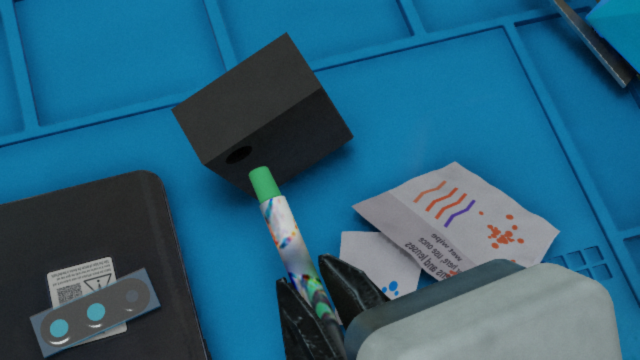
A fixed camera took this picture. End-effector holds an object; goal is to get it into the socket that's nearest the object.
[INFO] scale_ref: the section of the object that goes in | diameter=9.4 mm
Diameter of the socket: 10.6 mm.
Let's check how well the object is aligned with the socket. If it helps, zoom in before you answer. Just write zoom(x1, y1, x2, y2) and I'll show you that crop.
zoom(180, 110, 320, 250)
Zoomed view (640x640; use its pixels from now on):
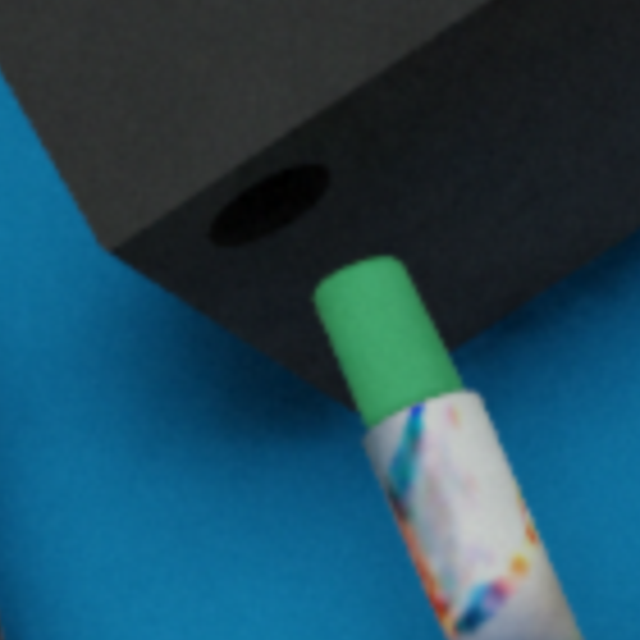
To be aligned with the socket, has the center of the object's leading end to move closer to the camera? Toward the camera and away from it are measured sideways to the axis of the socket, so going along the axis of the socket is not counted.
No
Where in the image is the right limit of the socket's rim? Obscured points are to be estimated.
(330, 170)
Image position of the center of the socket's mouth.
(270, 206)
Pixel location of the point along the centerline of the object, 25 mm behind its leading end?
(481, 577)
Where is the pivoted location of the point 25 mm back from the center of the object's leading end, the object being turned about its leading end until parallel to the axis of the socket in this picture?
(520, 549)
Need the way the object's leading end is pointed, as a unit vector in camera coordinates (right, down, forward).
[-0.39, -0.90, 0.21]
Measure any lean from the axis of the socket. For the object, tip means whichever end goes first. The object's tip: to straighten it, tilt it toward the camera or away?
Away, by 5.3°.
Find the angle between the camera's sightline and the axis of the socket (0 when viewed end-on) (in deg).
68.1°
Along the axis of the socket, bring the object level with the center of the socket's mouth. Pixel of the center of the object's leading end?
(297, 177)
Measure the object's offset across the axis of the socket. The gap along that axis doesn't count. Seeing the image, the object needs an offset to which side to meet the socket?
The left
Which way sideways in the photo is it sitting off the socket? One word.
right
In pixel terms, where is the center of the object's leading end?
(355, 273)
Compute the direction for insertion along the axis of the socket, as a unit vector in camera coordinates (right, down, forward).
[-0.51, -0.81, 0.30]
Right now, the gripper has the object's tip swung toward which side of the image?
Right
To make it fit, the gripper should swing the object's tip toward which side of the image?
Left
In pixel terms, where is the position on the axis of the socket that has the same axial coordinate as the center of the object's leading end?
(327, 301)
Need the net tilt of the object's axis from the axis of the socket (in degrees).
9.6°
